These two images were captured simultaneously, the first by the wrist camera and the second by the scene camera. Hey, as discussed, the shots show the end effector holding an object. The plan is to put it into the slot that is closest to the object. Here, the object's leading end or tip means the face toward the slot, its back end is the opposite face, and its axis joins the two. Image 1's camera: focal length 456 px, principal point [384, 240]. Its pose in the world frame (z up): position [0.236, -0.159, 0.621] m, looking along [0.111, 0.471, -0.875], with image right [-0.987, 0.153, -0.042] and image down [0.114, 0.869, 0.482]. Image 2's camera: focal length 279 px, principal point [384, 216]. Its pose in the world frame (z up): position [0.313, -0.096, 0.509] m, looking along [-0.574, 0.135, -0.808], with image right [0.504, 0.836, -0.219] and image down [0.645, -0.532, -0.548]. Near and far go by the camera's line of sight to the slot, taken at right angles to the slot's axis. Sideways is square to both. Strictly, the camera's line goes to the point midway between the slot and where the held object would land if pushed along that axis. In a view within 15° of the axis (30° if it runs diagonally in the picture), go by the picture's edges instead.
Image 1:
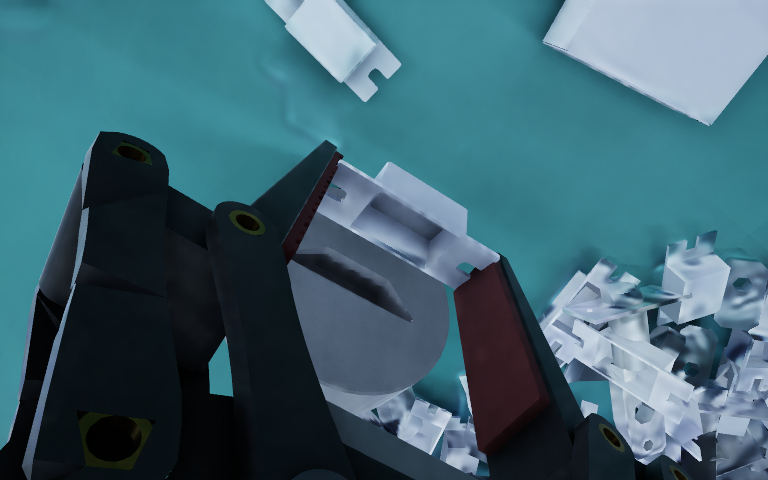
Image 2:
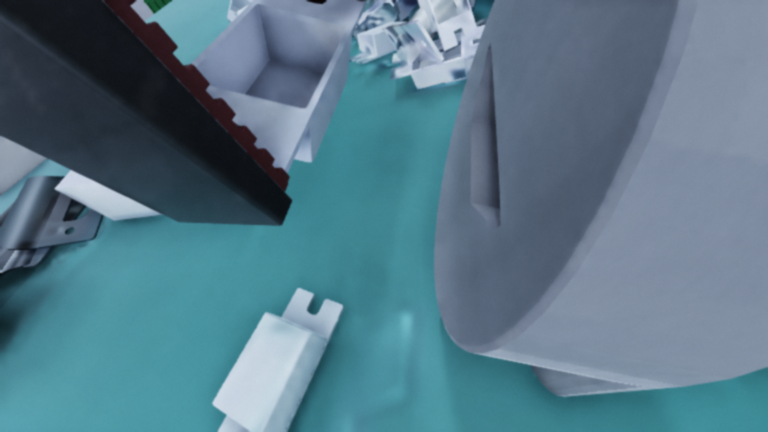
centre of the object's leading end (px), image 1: [389, 237]
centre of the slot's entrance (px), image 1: [354, 277]
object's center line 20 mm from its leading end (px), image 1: [419, 204]
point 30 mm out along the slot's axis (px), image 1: [390, 238]
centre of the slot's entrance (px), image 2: [481, 135]
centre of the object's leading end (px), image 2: [337, 92]
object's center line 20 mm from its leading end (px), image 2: [252, 75]
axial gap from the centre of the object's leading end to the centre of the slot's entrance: 36.3 mm
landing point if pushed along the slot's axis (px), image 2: [492, 120]
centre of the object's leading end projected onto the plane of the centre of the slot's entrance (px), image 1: [345, 285]
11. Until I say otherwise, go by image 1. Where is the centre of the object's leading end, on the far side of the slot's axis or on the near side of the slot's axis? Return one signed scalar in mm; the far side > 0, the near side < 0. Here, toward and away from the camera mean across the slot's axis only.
-7.1
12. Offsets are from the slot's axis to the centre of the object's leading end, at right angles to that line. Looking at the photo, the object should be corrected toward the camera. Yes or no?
No
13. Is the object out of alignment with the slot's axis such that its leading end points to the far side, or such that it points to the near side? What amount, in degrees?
far side, 1°
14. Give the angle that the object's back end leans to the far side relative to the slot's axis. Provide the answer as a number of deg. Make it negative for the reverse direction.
-1
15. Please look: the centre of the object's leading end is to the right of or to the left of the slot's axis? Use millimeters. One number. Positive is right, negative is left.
-0.4
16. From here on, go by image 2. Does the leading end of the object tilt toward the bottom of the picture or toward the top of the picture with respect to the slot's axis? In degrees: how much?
down, 1°
